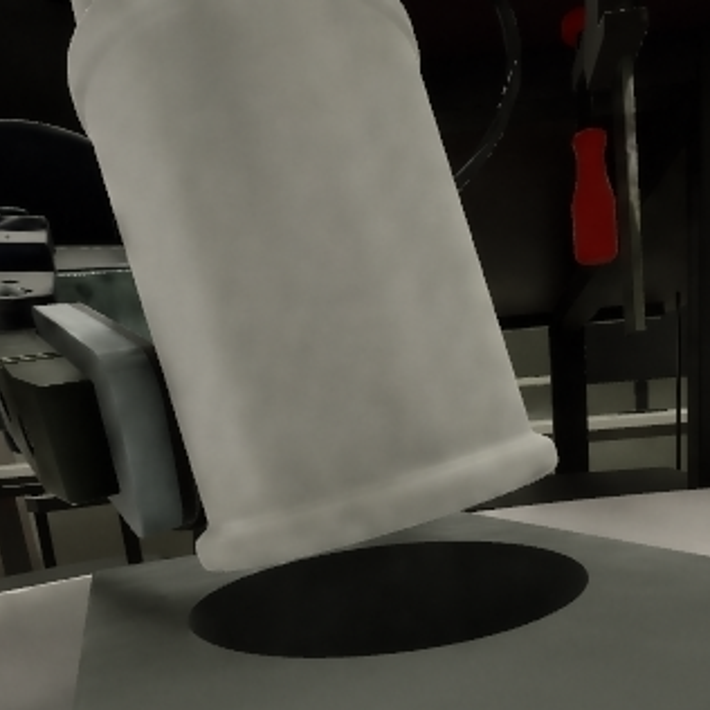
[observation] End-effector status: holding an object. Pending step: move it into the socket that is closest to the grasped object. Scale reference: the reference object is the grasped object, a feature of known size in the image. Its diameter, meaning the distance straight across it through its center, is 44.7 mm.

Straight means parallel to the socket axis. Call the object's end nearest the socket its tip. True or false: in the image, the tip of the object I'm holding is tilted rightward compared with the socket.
True
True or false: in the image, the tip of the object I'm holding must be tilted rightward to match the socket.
False
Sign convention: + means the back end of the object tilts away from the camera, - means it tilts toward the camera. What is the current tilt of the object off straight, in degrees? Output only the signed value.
+3
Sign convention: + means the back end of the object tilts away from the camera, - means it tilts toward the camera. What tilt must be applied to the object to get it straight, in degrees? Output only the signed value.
-3
